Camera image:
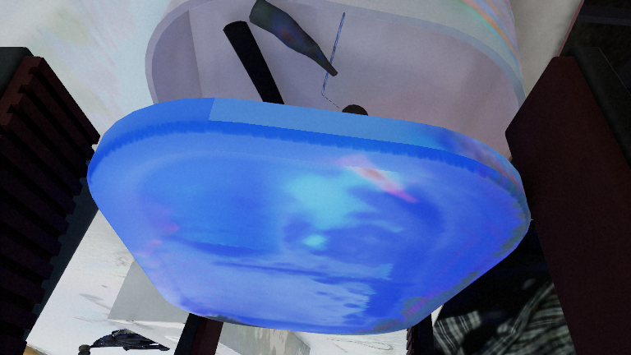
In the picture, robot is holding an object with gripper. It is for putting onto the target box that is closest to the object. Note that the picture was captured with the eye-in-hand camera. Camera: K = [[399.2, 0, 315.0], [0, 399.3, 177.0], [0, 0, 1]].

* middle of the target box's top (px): [314, 190]
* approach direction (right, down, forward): [0.15, -0.81, 0.56]

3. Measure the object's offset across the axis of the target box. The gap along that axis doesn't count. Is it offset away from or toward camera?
Away

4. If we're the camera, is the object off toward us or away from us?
away from us
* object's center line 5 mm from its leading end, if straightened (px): [297, 275]
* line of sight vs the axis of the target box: 58°
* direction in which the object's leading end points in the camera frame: [0.08, -0.83, 0.55]
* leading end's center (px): [299, 259]
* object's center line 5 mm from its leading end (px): [298, 275]

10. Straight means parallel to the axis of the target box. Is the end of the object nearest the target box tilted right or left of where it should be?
left

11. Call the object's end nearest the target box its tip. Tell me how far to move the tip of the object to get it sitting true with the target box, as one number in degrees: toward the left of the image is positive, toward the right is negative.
-5°
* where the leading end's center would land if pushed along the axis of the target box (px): [310, 203]

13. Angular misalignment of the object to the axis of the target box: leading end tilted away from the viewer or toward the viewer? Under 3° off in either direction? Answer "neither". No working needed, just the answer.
neither

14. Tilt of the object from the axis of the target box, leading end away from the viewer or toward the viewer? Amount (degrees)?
toward, 1°
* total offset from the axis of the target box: 8.5 mm
